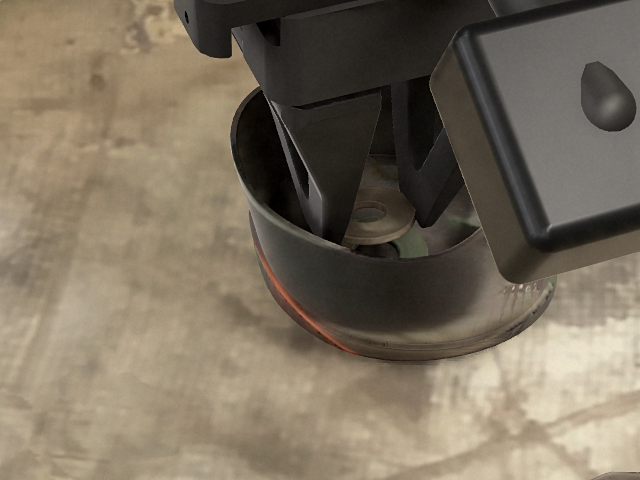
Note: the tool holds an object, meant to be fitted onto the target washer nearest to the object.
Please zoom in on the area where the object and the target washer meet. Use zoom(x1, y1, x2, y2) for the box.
zoom(270, 120, 520, 370)
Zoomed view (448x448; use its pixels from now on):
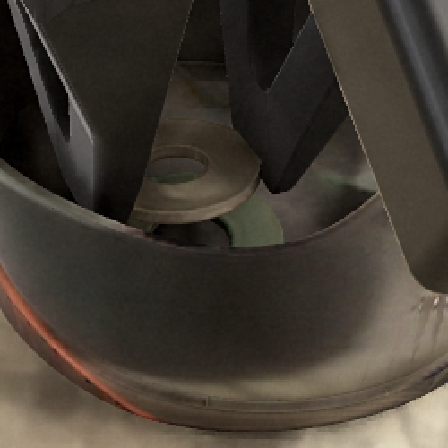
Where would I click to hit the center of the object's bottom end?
(175, 176)
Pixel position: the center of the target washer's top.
(189, 236)
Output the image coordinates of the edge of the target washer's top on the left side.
(94, 233)
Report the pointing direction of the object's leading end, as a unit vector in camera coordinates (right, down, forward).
[0.06, 0.83, 0.56]
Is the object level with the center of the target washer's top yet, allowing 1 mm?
No
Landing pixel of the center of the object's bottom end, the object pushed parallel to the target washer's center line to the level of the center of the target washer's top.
(172, 253)
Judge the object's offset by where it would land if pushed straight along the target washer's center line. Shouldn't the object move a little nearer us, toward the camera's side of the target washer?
No
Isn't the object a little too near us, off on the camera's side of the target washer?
Yes
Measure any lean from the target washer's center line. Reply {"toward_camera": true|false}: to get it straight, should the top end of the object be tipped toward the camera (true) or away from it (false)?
{"toward_camera": true}
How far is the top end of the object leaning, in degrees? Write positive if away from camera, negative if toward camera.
+10°
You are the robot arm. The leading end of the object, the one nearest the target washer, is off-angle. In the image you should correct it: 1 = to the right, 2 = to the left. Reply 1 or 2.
2
